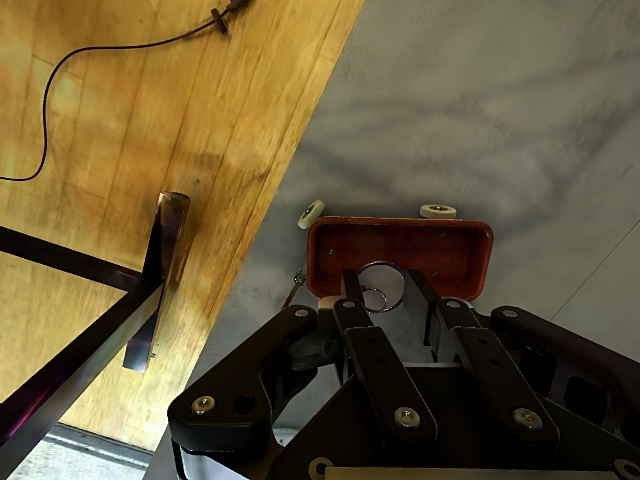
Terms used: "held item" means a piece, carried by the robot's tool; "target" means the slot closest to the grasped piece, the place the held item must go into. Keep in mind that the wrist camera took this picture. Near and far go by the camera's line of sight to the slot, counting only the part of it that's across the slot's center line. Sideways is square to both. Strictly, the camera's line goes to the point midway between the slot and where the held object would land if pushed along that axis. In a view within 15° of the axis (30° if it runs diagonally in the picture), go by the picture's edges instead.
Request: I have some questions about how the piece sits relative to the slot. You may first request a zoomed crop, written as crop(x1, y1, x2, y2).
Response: crop(220, 110, 590, 480)
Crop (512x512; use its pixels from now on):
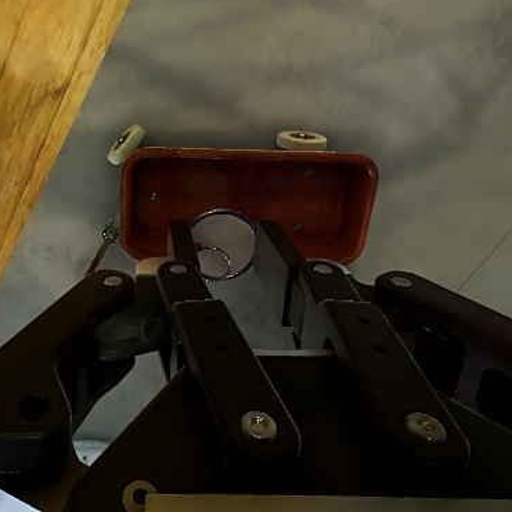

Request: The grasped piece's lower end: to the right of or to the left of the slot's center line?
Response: Left

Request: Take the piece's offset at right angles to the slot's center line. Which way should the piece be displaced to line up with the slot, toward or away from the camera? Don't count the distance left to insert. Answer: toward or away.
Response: toward

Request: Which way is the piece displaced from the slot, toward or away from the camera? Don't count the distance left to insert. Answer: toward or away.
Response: away
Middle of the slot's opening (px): [246, 211]
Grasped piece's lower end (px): [217, 244]
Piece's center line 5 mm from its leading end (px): [219, 251]
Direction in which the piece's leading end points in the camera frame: [0.00, -0.38, 0.93]
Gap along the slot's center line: 10.8 mm
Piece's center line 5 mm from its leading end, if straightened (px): [219, 250]
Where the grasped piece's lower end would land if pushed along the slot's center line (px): [212, 231]
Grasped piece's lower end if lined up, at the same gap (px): [252, 223]
